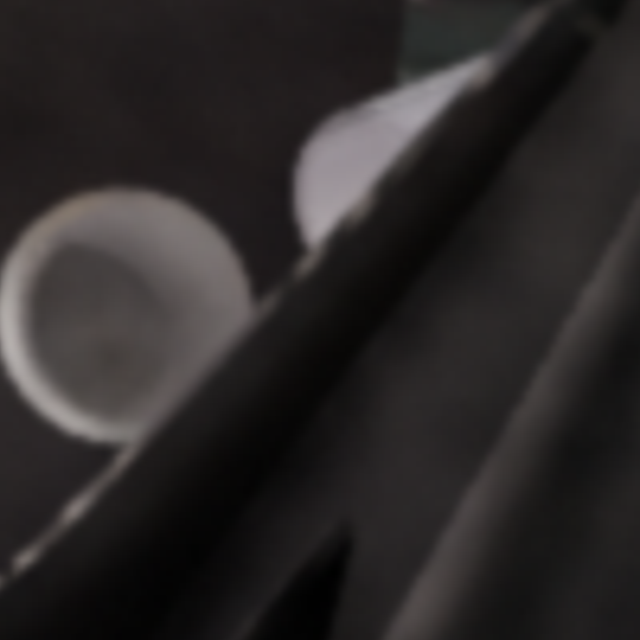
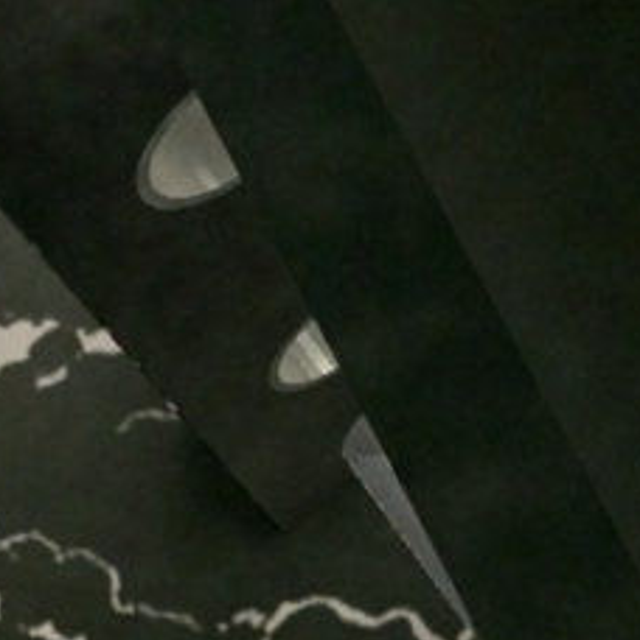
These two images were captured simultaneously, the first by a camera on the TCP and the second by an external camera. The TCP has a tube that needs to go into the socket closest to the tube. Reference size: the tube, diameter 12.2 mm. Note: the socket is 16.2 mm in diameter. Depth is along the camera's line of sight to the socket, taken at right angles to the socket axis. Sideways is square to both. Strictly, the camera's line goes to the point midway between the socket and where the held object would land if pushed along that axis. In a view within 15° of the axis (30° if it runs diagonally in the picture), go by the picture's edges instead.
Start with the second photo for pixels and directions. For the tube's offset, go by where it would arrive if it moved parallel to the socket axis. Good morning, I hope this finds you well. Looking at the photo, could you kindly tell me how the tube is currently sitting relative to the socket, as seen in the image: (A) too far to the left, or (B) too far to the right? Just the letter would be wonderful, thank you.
A
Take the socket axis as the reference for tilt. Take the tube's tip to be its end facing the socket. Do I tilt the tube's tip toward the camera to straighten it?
Yes.
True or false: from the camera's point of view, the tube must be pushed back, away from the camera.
False
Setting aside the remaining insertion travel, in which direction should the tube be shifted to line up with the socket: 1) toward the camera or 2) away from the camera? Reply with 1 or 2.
1
